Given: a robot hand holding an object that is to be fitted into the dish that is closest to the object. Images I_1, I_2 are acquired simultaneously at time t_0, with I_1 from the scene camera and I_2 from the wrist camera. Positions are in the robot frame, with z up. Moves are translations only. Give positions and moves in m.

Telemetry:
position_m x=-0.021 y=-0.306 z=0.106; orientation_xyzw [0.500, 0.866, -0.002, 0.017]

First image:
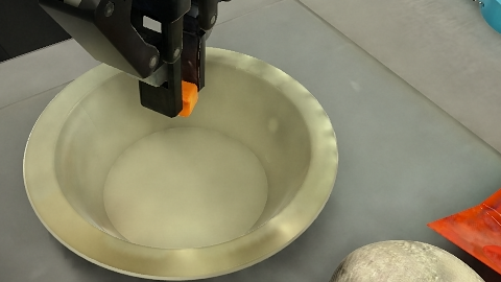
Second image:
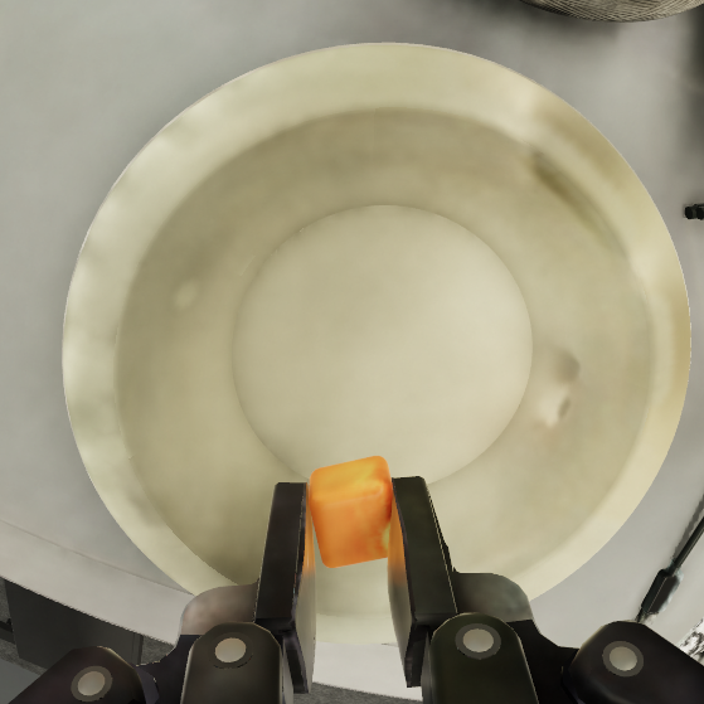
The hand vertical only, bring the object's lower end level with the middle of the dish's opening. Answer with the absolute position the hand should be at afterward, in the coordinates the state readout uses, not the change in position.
x=-0.021 y=-0.306 z=0.097
